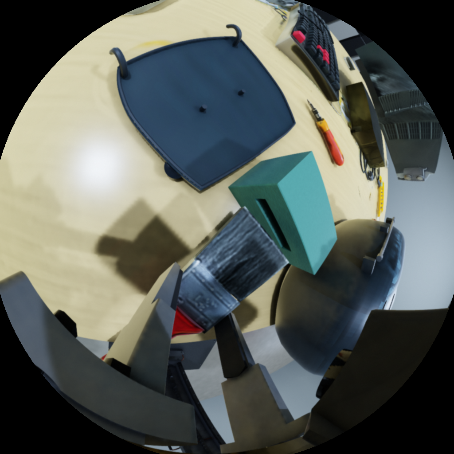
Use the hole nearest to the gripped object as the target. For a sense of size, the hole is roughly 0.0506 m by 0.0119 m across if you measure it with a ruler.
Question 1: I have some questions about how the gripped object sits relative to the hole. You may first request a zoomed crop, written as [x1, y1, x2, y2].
[100, 170, 360, 430]
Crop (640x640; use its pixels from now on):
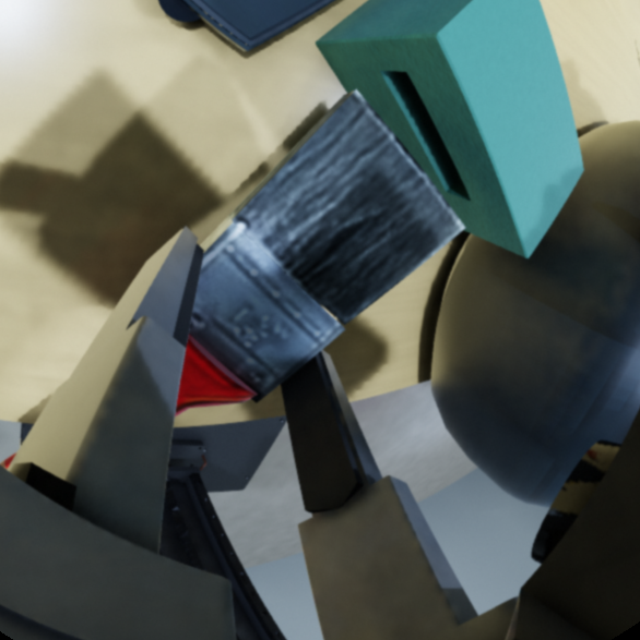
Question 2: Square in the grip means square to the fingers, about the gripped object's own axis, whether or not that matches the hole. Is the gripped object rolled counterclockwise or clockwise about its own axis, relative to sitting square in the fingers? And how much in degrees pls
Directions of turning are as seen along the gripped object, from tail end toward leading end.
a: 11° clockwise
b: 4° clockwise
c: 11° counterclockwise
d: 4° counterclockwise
d
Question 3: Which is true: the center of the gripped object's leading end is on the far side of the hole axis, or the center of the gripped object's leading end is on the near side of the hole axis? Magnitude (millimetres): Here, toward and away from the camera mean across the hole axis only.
near side, 10 mm
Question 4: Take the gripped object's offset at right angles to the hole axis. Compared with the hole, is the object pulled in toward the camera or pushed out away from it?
Pulled in
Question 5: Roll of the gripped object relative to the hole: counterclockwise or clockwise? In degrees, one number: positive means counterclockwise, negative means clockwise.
18
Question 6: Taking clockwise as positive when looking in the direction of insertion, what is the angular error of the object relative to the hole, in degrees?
-18°
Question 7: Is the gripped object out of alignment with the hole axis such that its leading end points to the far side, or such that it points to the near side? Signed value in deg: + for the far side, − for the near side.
-1
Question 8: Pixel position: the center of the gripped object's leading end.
[408, 162]
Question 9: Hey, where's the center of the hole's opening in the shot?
[430, 140]
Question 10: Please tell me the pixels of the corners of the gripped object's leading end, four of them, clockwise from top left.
[345, 93], [358, 87], [466, 227], [447, 223]
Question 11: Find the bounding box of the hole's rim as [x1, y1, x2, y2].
[379, 70, 471, 201]
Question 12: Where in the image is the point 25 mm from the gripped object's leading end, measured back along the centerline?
[341, 230]
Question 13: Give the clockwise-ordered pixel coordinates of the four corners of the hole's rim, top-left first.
[379, 70], [407, 71], [471, 201], [446, 192]
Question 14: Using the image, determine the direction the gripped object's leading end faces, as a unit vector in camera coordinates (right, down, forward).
[0.72, -0.66, 0.23]
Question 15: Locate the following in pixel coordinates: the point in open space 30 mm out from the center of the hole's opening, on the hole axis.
[361, 213]
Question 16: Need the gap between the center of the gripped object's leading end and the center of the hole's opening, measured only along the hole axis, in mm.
14 mm
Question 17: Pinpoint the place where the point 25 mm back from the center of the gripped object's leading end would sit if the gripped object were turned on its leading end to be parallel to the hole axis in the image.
[342, 231]
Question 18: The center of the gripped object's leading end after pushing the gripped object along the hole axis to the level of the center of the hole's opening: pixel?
[439, 128]
